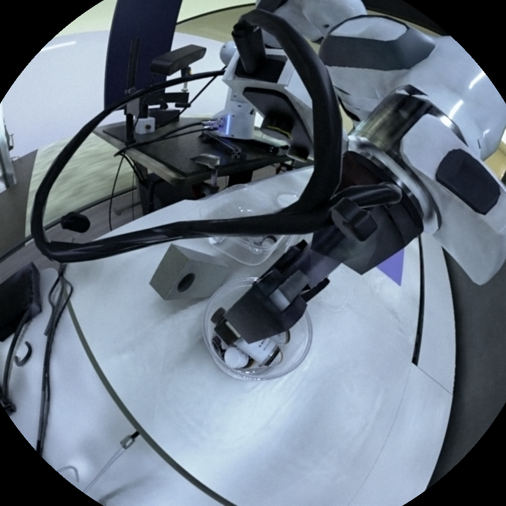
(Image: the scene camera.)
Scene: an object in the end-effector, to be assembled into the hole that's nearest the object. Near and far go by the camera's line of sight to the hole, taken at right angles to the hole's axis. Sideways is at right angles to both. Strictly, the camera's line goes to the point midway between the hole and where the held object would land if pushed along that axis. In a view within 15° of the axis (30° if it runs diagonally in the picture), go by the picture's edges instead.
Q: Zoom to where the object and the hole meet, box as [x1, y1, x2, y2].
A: [140, 260, 290, 410]
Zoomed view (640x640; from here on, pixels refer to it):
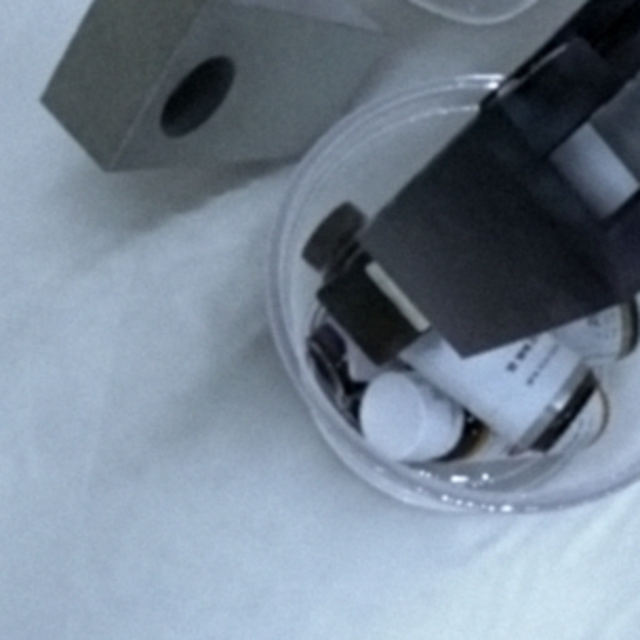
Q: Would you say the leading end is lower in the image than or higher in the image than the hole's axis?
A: lower
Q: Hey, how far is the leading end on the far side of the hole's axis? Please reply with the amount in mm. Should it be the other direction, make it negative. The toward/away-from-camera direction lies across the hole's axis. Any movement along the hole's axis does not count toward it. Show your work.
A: Leading end at (327, 231), hole at (198, 97)
Gap along the axis ≈ 44.8 mm
Pushed straight in, it lands at (196, 116)
Its miss has a component of 10.8 px further from the camera
Scale that way ≈ 1.82 px/mm
Offset = 10.8 / 1.82 = 5.9 mm
Final answer: +5.9
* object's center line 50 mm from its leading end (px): (499, 365)
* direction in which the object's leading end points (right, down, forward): [-0.79, -0.53, 0.30]
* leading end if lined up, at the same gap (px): (332, 214)
